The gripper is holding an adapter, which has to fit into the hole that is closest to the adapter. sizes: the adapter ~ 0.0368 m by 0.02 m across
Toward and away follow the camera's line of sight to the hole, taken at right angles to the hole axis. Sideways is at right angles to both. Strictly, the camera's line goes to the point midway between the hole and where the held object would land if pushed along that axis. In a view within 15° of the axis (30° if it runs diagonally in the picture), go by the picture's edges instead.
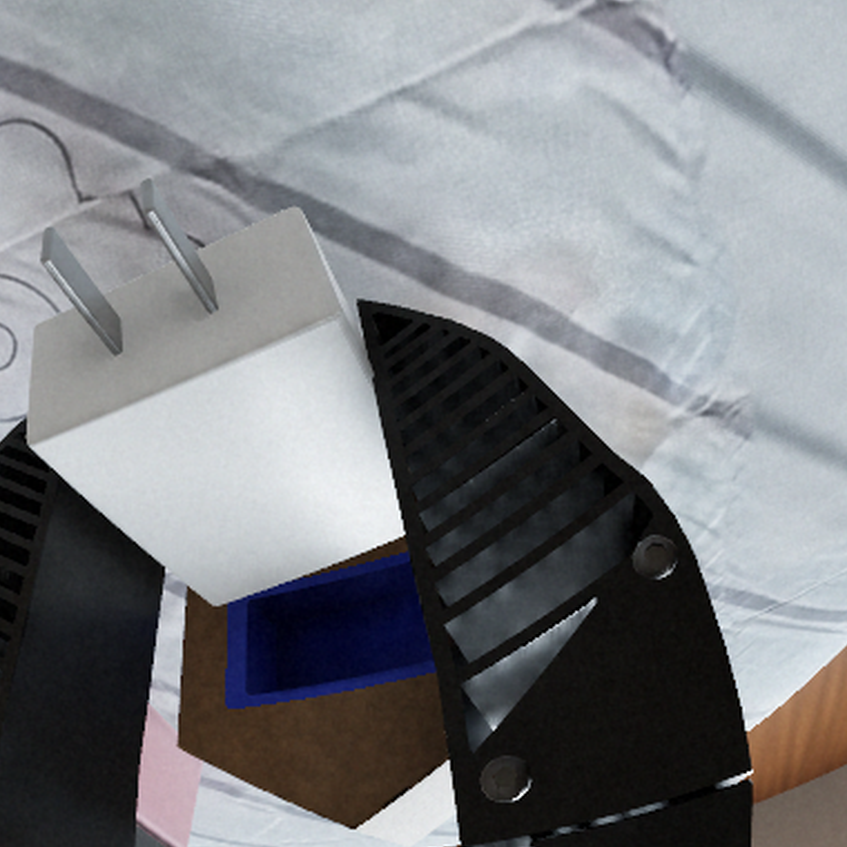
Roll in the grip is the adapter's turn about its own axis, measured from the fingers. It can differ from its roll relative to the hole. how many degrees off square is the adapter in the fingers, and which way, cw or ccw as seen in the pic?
11° ccw

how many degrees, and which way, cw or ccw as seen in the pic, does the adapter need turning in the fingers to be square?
11° cw

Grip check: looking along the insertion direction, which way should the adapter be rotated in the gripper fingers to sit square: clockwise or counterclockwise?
Clockwise

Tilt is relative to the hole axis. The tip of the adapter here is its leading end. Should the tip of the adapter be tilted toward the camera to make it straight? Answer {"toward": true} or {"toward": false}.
{"toward": true}

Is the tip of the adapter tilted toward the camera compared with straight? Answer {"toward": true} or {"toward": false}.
{"toward": false}

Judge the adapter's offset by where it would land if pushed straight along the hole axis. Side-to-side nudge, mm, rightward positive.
-9.4 mm

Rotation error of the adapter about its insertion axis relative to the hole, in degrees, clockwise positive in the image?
-10

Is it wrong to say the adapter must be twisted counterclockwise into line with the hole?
Yes

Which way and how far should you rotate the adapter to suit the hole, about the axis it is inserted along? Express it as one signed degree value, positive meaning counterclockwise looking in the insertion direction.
-10°
